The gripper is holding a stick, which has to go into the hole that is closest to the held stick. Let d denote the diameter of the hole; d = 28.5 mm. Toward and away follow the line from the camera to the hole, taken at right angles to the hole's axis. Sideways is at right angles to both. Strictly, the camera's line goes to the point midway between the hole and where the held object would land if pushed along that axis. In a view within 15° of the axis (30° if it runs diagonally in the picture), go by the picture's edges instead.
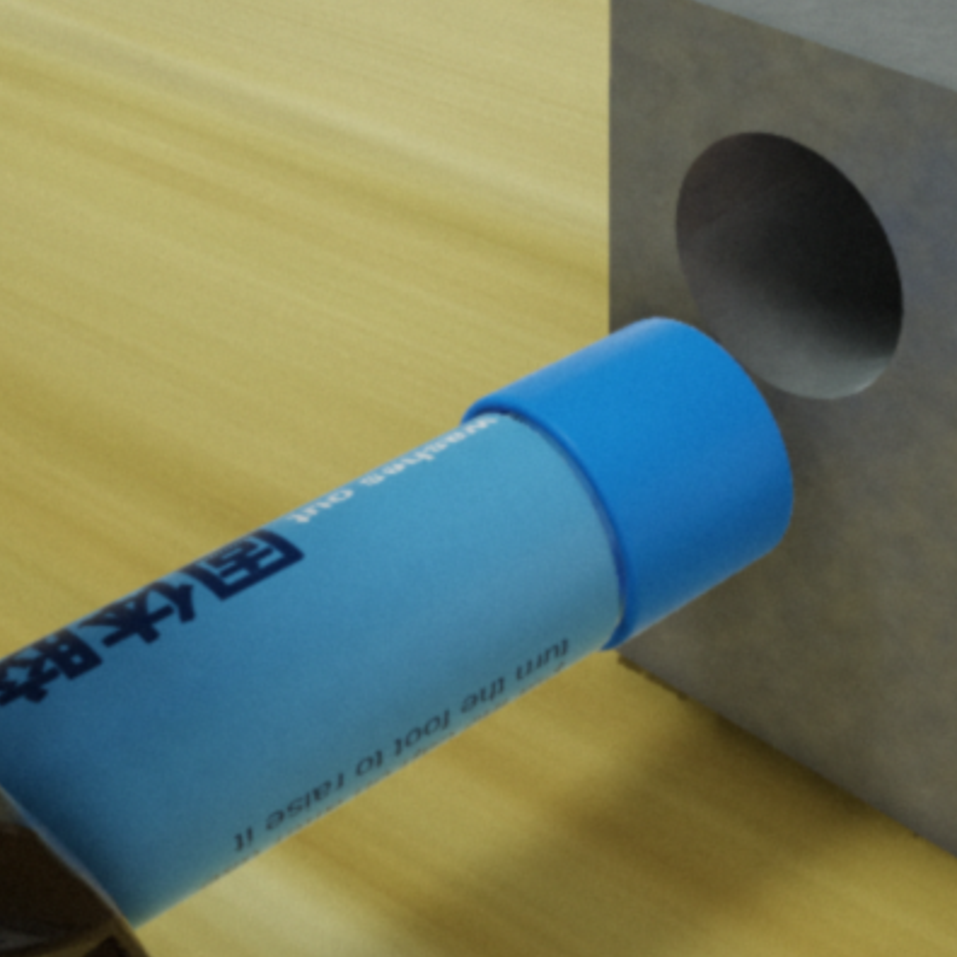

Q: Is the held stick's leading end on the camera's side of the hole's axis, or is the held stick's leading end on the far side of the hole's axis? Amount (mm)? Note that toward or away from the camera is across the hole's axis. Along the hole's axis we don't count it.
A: Far side, 11.6 mm
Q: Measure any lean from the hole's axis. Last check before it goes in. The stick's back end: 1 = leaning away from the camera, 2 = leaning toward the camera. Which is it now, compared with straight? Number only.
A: 1
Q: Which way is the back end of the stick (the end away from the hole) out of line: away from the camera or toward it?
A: Away from the camera
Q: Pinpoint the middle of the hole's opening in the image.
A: (784, 267)
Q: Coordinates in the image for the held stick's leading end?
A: (701, 437)
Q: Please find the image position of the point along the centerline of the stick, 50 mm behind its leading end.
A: (276, 672)
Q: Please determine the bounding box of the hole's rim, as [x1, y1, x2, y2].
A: [675, 132, 902, 398]
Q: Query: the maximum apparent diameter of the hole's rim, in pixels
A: 287 px
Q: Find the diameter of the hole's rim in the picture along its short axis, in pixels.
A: 199 px
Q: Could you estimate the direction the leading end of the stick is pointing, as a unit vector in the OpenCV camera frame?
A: [0.75, -0.37, 0.54]
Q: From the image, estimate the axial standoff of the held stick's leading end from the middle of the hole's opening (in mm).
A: 10.6 mm
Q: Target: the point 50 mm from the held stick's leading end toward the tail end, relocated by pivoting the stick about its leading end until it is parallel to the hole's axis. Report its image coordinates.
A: (311, 681)
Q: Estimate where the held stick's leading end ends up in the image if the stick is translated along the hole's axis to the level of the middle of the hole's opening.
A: (768, 394)
